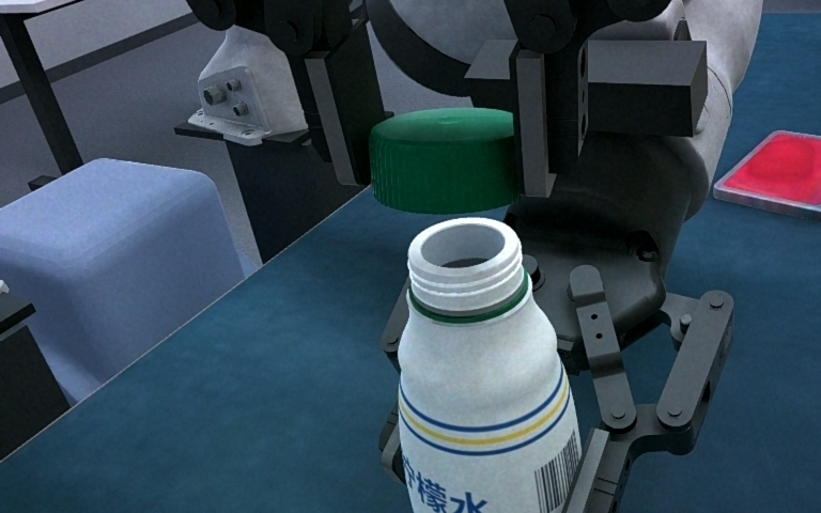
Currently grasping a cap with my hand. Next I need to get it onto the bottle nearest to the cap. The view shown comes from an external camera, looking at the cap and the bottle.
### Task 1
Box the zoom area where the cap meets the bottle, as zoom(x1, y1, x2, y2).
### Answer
zoom(270, 70, 700, 500)
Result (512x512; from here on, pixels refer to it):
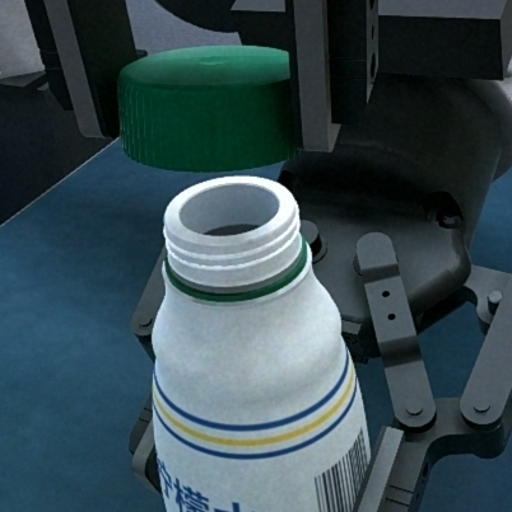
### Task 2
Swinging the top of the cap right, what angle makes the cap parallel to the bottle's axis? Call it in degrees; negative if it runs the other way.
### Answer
-5.3
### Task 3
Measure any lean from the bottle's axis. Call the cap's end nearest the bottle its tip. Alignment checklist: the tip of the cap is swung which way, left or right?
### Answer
left
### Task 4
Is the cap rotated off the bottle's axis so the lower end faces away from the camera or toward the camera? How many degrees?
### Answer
toward, 8.7°
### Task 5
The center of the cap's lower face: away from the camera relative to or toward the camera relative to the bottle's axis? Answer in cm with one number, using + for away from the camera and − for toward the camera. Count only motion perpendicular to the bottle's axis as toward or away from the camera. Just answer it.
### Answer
-1.98
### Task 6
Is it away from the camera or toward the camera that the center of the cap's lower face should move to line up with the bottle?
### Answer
away
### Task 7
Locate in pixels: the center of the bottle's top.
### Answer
(228, 207)
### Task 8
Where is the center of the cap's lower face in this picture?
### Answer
(216, 140)
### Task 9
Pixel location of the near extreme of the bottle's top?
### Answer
(233, 244)
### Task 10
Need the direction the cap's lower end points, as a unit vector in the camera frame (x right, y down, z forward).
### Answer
[0.06, 0.92, 0.39]
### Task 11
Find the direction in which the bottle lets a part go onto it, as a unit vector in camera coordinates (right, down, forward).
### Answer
[0.15, 0.84, 0.52]
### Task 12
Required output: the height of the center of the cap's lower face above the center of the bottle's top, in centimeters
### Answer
2.94 cm
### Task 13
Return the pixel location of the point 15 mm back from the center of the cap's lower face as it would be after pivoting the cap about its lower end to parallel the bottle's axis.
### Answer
(207, 77)
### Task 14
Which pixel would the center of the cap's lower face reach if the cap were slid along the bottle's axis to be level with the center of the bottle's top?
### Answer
(231, 250)
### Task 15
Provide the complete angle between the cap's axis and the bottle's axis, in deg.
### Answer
10.2°
